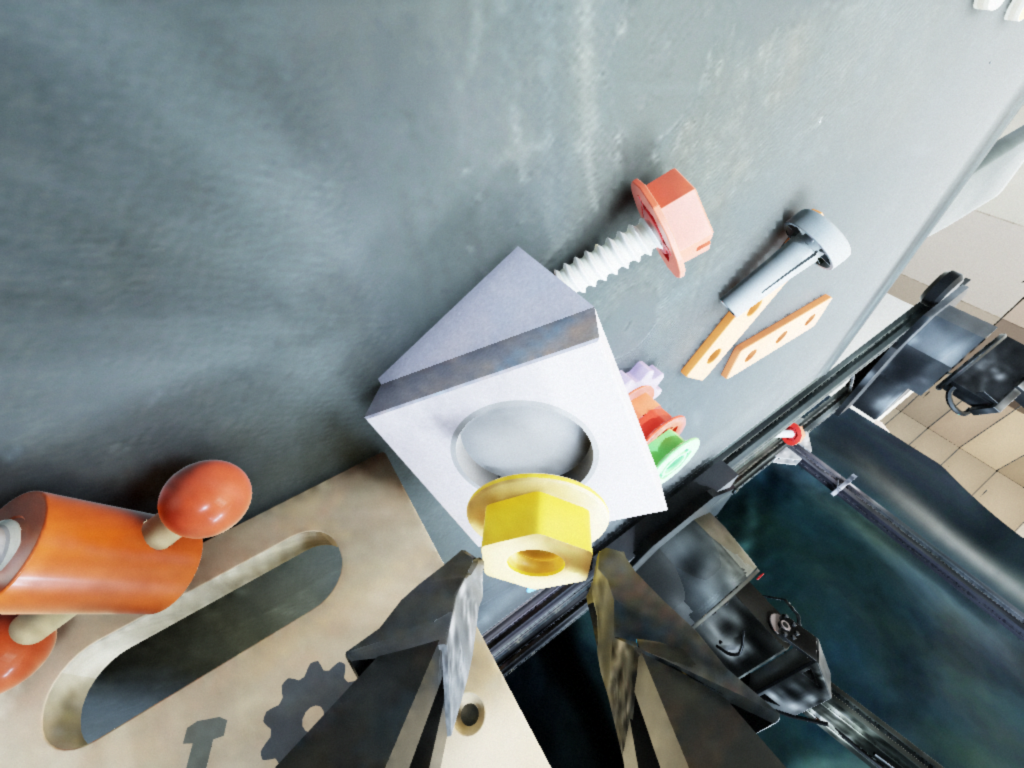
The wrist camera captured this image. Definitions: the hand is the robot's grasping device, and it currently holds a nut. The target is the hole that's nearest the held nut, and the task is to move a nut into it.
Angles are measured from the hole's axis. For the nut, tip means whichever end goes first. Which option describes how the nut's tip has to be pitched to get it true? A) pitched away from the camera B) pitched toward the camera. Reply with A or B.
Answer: A
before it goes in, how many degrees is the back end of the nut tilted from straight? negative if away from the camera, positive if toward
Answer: -4°
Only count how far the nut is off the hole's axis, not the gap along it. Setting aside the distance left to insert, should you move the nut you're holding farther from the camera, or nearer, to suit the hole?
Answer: Farther
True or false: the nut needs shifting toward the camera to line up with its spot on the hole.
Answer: False
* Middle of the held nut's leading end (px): [537, 513]
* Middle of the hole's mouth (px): [523, 457]
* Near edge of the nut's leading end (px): [540, 470]
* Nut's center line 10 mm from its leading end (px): [536, 552]
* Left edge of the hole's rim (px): [455, 452]
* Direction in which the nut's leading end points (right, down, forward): [0.07, -0.67, 0.74]
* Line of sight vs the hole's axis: 48 deg
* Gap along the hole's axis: 22 mm
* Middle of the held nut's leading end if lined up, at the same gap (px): [518, 522]
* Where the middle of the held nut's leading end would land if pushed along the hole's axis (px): [539, 447]
